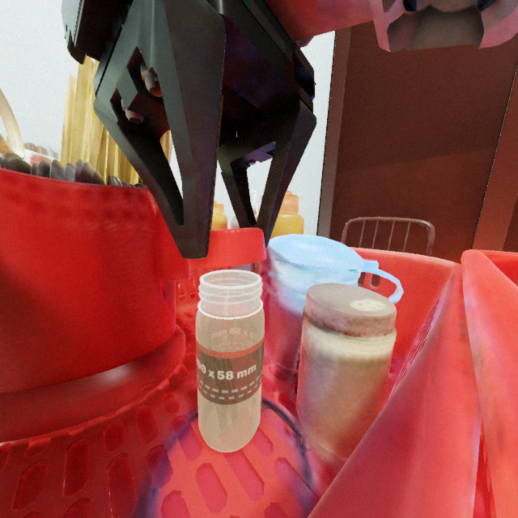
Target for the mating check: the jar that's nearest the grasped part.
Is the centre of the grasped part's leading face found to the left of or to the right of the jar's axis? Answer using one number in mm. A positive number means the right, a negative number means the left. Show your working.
Lower end at (228, 261), jar at (231, 276)
Gap along the axis ≈ 8.4 mm
Pushed straight on, it lands at (228, 275)
Its miss has a component of 2.7 px to the left
Scale that way ≈ 1.77 px/mm
Offset = 2.7 / 1.77 = 1.5 mm
So: -1.5
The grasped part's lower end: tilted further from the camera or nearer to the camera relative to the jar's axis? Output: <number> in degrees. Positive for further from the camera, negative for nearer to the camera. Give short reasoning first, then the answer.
If it were straight, the grasped part would be seen about 78° from end-on
It's seen about 84° from end-on
Its top leans 84 - 78 = 6° further from the camera, so its lower end points nearer to the camera
So: -6
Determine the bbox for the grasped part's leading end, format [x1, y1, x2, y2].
[189, 256, 266, 268]
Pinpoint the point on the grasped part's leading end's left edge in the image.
(189, 265)
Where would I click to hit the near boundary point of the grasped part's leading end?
(227, 266)
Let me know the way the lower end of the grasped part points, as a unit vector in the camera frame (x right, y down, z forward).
[0.09, 0.99, 0.10]
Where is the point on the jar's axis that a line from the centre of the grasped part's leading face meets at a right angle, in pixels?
(231, 262)
